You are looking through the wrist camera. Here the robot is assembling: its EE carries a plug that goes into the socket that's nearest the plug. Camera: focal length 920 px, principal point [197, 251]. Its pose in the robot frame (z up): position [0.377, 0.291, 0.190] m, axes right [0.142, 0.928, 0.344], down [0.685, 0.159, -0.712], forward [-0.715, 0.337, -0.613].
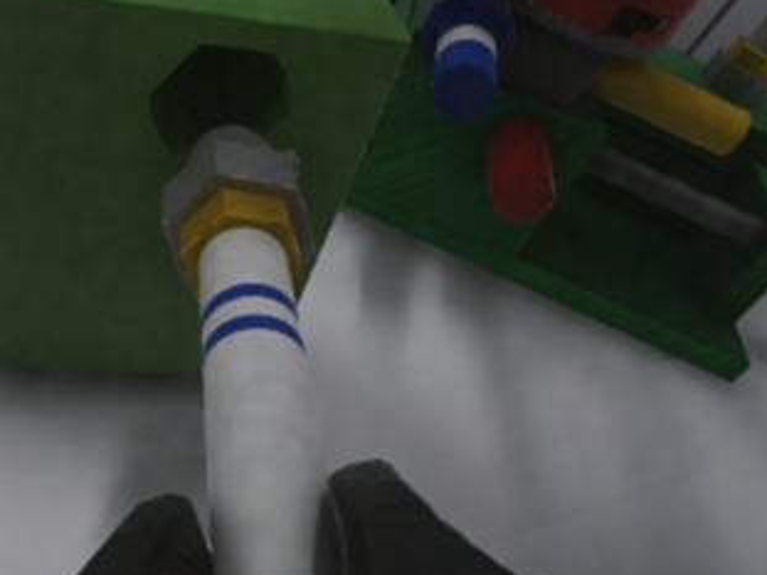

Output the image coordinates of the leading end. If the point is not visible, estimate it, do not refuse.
[230, 159]

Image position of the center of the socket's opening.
[220, 104]

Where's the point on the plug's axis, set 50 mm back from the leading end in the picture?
[249, 323]

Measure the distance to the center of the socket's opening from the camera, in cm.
17.3 cm

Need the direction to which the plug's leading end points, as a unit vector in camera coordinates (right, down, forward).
[-0.02, -0.54, 0.84]

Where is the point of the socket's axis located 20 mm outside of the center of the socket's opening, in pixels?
[239, 171]

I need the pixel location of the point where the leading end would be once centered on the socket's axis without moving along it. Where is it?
[228, 131]

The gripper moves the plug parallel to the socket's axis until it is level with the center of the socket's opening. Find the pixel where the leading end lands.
[222, 133]

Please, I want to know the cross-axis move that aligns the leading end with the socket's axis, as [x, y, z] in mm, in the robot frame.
[0.0, -2.7, 5.9]

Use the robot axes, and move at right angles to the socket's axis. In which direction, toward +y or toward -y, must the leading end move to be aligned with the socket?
-y

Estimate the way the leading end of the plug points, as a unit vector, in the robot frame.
[-0.97, 0.18, -0.14]

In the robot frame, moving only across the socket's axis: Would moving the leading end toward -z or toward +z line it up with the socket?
+z

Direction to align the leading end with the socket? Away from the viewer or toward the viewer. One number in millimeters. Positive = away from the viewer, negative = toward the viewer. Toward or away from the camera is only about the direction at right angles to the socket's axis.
-6

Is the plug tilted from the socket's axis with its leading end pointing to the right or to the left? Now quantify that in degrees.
right, 4 degrees

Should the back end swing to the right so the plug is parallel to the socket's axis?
yes

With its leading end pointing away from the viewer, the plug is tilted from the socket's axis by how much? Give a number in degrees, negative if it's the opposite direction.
12

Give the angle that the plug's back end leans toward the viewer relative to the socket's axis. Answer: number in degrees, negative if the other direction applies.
12

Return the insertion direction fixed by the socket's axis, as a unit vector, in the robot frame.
[-1.00, 0.00, 0.00]
